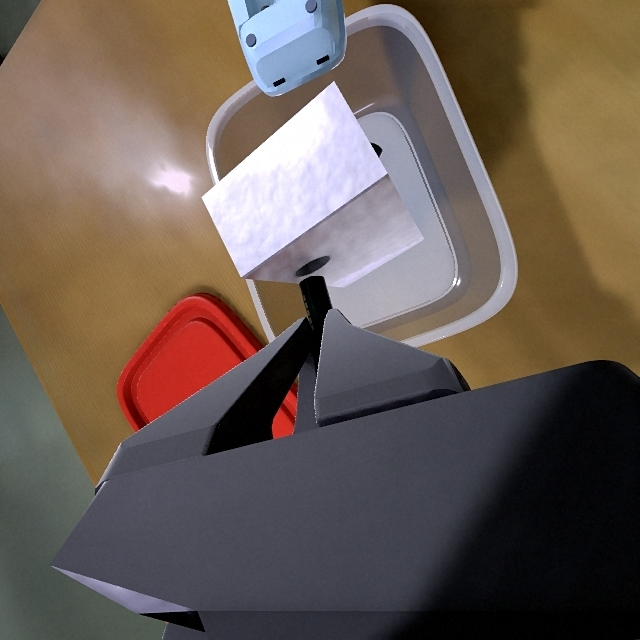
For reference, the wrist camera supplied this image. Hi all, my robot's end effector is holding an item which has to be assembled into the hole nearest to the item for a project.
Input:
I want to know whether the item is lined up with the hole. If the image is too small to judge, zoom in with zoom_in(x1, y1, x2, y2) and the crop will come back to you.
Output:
zoom_in(260, 240, 370, 350)
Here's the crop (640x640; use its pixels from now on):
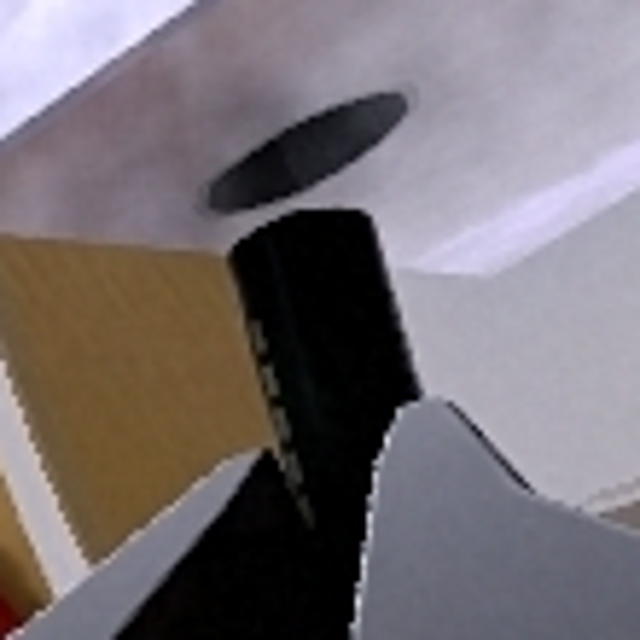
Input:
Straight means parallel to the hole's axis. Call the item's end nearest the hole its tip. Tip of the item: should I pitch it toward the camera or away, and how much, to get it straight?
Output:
Toward, 5°
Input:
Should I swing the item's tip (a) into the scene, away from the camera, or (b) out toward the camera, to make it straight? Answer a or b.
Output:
b
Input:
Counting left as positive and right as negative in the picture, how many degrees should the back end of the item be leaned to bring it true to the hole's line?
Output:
-11°
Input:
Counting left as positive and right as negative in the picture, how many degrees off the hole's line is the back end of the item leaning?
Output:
11°
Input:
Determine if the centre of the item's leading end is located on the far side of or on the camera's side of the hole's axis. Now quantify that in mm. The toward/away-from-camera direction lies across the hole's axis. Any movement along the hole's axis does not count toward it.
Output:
far side, 0.4 mm
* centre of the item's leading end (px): (294, 218)
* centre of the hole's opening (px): (306, 156)
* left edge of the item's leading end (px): (223, 240)
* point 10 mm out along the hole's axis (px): (374, 286)
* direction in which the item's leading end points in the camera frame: [-0.26, -0.94, 0.21]
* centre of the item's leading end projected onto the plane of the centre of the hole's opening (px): (272, 176)
